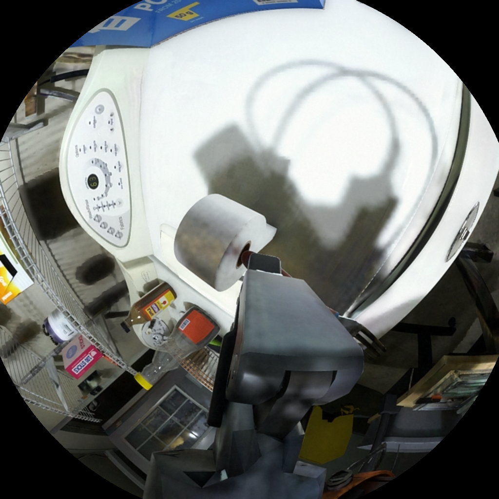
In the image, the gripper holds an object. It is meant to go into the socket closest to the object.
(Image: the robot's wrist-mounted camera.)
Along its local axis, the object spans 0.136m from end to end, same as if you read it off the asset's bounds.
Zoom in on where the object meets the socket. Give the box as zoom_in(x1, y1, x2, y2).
zoom_in(190, 230, 290, 330)
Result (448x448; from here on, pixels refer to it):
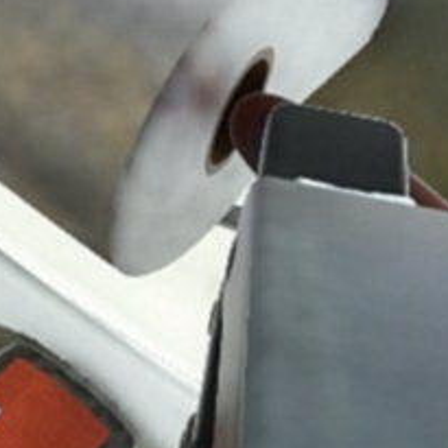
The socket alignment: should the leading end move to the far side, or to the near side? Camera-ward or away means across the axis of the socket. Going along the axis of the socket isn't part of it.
Far side
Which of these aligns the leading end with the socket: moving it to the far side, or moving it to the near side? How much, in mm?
9 mm to the far side
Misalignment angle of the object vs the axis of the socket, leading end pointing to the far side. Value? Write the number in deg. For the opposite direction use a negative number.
5
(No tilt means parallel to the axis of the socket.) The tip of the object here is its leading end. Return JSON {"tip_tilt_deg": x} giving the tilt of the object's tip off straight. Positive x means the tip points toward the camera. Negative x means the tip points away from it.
{"tip_tilt_deg": -5}
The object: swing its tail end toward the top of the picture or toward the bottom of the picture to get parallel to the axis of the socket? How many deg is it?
5° up
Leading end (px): [235, 109]
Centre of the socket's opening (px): [239, 113]
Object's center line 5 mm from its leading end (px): [256, 124]
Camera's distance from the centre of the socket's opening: 15.9 cm
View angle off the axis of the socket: 72°
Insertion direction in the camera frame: [-0.82, -0.49, 0.29]
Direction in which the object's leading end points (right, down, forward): [-0.75, -0.54, 0.37]
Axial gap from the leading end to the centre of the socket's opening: 2 mm
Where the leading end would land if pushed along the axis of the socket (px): [227, 104]
